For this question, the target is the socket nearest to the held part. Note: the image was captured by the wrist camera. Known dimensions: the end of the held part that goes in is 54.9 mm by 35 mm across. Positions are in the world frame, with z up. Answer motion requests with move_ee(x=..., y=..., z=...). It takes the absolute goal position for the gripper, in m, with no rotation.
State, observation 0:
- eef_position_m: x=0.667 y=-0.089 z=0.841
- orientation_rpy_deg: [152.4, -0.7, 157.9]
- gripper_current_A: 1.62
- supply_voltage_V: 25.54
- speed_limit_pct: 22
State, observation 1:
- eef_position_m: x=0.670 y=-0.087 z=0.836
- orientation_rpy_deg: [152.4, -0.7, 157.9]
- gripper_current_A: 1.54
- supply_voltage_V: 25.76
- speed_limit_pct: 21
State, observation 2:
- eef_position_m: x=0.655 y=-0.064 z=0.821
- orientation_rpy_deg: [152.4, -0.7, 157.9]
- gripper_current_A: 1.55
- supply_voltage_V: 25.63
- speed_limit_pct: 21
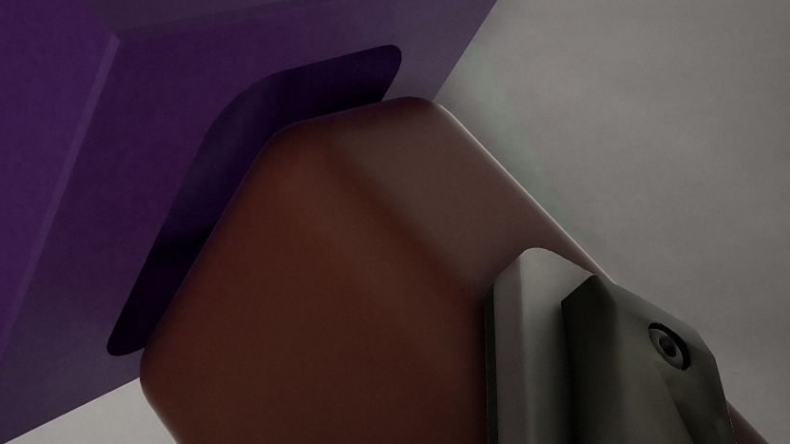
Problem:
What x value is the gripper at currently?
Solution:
0.655
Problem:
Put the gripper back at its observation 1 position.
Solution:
move_ee(x=0.670, y=-0.087, z=0.836)
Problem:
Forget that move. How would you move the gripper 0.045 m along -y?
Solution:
move_ee(x=0.655, y=-0.109, z=0.821)
